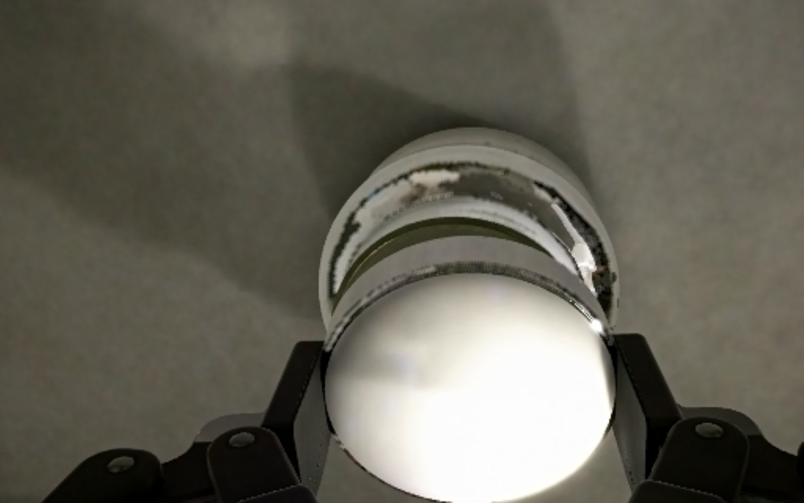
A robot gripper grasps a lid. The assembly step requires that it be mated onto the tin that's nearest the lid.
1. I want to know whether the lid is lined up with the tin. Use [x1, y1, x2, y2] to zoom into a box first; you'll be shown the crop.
[240, 13, 730, 503]
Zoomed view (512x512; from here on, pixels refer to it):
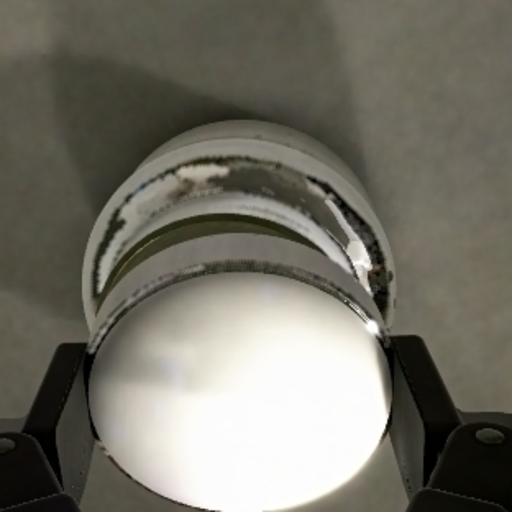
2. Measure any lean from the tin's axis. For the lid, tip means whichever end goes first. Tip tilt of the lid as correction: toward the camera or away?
As correction, the tip should be tilted 8° away from the camera.
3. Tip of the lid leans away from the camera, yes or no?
No
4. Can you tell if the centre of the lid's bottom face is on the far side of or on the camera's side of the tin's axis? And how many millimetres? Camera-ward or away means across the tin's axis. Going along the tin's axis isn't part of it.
0 mm
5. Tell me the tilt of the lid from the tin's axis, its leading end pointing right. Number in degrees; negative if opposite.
-7
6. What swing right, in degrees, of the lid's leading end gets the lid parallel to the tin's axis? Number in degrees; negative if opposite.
7
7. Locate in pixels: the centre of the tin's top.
[226, 344]
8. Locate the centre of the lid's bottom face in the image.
[236, 364]
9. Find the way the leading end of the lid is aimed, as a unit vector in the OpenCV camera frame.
[0.04, -0.48, 0.88]
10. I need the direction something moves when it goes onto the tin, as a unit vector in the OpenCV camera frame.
[0.14, -0.34, 0.93]
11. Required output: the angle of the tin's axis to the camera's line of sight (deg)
27°
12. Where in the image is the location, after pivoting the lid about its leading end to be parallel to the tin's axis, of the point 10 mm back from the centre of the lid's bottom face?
[233, 388]
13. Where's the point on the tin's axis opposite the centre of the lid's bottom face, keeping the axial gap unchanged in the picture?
[223, 362]
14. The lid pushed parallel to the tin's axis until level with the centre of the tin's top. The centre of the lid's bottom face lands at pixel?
[239, 347]
